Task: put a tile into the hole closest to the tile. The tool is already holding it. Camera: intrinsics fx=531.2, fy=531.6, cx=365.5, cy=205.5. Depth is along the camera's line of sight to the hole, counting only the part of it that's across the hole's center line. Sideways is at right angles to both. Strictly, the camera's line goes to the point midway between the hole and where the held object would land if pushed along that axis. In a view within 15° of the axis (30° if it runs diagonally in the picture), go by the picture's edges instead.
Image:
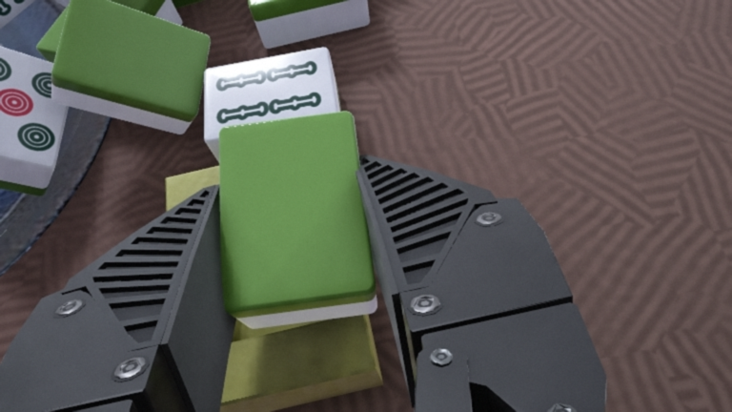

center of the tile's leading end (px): (306, 236)
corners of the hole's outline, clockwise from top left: (202, 198), (309, 173), (336, 317), (213, 346)
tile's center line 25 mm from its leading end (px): (291, 202)
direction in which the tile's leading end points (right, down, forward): [0.04, 0.39, 0.92]
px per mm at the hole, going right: 3.3
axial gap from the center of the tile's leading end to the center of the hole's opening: 12.9 mm
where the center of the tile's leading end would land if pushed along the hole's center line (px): (314, 253)
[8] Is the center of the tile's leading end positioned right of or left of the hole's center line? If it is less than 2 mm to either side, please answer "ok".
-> right
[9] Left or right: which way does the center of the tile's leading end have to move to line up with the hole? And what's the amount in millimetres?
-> left, 13.1 mm
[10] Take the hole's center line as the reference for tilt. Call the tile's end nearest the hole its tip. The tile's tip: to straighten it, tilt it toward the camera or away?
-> Toward, by 6°.
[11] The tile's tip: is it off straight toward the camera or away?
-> Away, by 6°.
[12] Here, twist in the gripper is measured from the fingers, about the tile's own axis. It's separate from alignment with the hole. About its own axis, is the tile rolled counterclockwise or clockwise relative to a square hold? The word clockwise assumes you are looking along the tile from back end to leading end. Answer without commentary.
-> clockwise
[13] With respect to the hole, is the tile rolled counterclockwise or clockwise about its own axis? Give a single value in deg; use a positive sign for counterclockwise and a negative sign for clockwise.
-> -5
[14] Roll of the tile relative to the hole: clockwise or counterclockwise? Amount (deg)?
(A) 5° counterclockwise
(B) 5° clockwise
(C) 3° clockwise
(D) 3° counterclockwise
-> B
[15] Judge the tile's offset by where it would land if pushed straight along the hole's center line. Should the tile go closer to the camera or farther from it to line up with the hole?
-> Farther
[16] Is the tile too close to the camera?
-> Yes.
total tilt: 6°
